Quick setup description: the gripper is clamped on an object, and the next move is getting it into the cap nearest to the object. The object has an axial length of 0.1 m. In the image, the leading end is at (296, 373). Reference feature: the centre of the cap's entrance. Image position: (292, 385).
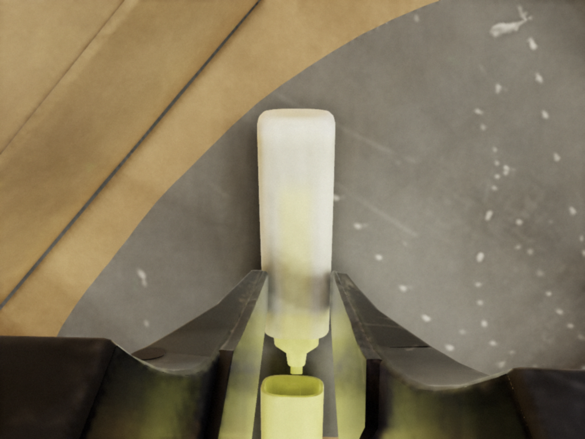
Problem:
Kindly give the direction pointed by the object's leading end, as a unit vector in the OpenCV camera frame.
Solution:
[0.00, 0.91, 0.42]

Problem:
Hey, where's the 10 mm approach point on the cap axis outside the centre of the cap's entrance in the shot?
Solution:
(292, 360)

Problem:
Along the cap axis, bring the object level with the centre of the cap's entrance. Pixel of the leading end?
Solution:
(296, 379)

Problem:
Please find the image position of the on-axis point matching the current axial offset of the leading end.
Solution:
(292, 378)

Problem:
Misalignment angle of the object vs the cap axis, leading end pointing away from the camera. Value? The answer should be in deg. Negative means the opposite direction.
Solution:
15.8

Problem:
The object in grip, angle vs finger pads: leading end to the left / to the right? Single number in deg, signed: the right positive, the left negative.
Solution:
1.0

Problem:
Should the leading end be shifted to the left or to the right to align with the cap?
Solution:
Left

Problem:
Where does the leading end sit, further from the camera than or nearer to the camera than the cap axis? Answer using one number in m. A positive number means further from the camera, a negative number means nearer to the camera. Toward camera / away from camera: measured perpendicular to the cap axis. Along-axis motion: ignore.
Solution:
0.0042

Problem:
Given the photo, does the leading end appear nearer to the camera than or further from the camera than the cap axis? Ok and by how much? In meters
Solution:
0.0042 m further

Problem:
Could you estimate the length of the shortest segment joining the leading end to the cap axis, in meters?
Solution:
0.0045
